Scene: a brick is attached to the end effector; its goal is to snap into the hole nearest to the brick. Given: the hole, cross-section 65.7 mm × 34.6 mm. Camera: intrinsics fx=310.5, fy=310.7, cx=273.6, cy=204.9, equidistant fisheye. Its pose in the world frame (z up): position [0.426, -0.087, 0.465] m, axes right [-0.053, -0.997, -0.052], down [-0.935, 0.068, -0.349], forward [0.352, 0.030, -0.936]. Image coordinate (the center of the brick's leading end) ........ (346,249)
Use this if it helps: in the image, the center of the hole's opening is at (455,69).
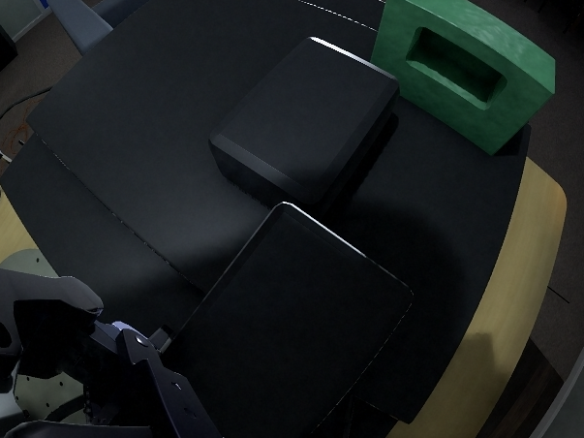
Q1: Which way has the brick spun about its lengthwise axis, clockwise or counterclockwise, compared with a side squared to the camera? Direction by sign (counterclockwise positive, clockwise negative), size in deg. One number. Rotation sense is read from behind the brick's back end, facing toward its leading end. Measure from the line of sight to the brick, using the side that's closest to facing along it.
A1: -3.1
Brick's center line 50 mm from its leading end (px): (273,347)

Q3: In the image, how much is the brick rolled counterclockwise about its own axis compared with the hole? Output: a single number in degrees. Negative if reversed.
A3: -1.2
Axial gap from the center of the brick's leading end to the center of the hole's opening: 138 mm

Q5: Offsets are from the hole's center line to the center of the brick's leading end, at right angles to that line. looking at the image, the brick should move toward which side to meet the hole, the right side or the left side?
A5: the right side

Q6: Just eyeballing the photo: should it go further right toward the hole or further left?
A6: It should go further right.
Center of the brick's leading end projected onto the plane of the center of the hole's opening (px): (451,65)

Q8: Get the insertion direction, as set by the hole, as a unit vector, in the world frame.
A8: [0.77, -0.63, 0.00]

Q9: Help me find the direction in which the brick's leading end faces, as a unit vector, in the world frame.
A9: [0.76, -0.65, 0.09]

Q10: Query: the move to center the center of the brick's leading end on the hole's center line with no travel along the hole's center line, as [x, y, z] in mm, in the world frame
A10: [-1.8, -2.2, -1.0]

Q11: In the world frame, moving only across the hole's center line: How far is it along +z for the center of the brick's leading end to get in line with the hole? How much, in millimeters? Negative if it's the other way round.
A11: -1

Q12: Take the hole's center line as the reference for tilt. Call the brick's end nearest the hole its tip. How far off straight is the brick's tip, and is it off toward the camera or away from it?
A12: 5.2°, toward the camera
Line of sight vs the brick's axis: 79.3°
